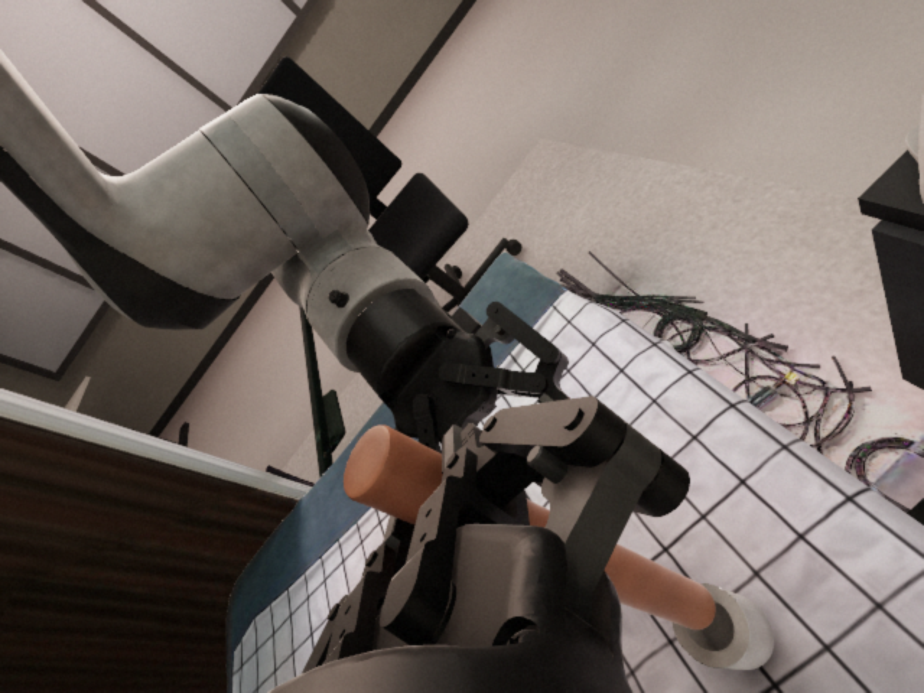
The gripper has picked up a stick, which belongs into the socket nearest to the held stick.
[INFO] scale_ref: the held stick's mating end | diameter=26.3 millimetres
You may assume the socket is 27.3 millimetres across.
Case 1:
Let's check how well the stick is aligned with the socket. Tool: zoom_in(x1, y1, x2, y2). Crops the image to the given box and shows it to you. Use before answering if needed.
zoom_in(620, 530, 770, 680)
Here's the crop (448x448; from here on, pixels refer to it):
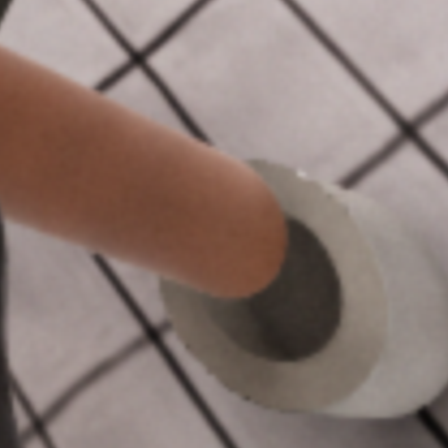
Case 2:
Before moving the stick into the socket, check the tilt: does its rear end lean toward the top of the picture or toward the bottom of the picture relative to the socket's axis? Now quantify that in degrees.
Up, 4 deg
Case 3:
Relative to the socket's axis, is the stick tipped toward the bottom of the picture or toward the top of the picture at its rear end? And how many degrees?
Up, 4 deg
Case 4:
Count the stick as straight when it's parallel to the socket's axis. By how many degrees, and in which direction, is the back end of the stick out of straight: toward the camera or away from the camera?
5°, away from the camera
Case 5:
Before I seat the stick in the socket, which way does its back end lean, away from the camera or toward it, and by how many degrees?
Away from the camera, by 5 degrees.
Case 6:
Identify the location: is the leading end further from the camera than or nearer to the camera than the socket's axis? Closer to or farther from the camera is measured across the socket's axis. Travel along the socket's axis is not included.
Further
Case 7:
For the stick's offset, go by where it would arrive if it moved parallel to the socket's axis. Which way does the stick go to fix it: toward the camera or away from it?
Toward the camera, 7.2 mm.
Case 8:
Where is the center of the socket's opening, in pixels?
x=265, y=280
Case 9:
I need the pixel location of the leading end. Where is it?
x=223, y=226
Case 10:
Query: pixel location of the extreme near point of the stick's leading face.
x=290, y=241
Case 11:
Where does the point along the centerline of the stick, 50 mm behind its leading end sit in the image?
x=103, y=172
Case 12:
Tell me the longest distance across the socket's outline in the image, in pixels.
171 px
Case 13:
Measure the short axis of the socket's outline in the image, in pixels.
134 px
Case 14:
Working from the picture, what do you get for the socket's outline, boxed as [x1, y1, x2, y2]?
[193, 203, 342, 362]
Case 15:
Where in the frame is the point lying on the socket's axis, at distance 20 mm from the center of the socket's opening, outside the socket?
x=230, y=272
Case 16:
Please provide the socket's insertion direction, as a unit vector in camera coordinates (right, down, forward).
[0.66, 0.44, 0.61]
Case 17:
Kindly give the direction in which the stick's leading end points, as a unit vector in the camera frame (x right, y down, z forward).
[0.70, 0.49, 0.52]
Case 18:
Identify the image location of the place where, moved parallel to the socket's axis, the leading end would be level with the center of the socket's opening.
x=227, y=227
